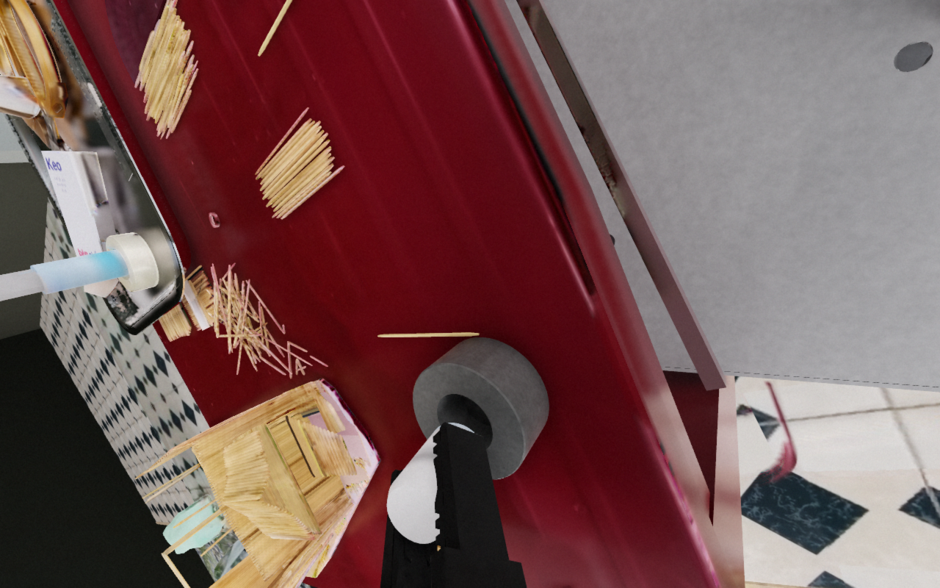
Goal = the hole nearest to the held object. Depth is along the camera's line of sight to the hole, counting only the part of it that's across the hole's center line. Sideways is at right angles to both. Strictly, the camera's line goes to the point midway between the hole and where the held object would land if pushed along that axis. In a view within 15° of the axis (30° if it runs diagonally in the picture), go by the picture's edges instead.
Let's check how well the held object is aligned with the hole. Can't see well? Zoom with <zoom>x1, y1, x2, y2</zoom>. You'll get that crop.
<zoom>340, 348, 580, 588</zoom>
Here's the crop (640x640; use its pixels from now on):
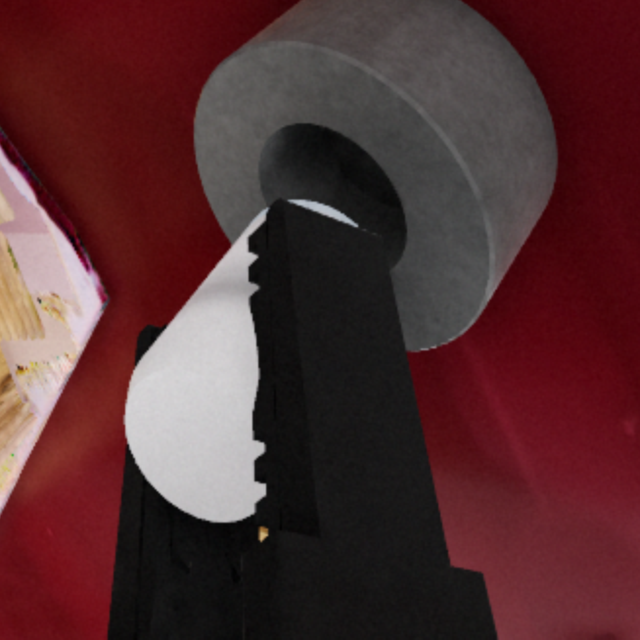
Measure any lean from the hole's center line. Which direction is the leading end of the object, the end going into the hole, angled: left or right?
left
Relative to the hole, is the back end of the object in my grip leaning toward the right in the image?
Yes
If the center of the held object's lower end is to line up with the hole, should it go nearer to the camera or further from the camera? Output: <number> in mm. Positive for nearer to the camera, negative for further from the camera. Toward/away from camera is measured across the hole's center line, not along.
2.0
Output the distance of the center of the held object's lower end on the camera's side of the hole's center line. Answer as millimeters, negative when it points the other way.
-2.0
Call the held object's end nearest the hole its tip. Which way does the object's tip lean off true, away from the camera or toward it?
Away
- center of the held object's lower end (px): (313,275)
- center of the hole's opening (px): (329,202)
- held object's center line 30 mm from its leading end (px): (206,432)
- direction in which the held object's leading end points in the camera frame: [0.37, -0.21, 0.91]
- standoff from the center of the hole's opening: 9.4 mm
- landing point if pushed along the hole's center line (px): (348,233)
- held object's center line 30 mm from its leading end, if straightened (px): (170,444)
